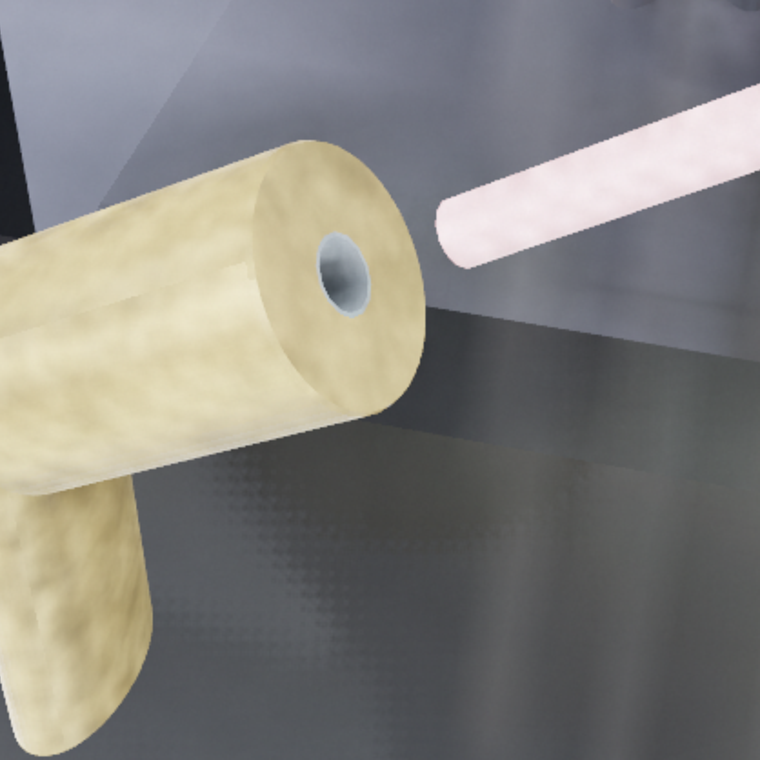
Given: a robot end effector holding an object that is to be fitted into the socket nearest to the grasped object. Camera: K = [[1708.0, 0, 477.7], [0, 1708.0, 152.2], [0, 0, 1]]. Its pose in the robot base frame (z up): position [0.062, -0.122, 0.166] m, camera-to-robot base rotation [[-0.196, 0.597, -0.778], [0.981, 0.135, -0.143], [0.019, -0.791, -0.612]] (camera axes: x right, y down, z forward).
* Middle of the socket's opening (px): x=344, y=274
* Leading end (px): x=458, y=233
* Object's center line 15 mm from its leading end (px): x=610, y=179
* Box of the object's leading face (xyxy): [436, 198, 480, 267]
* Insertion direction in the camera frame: [-0.83, 0.27, 0.50]
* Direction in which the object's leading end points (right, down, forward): [-0.79, 0.30, 0.54]
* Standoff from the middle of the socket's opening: 12.4 mm
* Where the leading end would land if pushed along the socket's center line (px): x=339, y=269
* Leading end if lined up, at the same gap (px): x=463, y=239
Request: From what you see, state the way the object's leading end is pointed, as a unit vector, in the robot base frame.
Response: [-0.09, -0.81, -0.58]
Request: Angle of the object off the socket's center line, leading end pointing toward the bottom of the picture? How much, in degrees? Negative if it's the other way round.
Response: 2.2
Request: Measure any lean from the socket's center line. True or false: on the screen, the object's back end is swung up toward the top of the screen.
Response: True
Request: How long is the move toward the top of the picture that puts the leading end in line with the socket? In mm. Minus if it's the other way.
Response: -0.6
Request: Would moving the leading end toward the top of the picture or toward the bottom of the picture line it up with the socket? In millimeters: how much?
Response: 0.6 mm down
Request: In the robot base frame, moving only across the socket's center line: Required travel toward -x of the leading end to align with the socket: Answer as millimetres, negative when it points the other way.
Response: 0.0
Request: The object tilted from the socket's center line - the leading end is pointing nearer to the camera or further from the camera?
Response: Further
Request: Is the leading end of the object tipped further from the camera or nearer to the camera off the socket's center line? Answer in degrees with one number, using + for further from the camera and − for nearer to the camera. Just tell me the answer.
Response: 3.1
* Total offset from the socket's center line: 0.7 mm
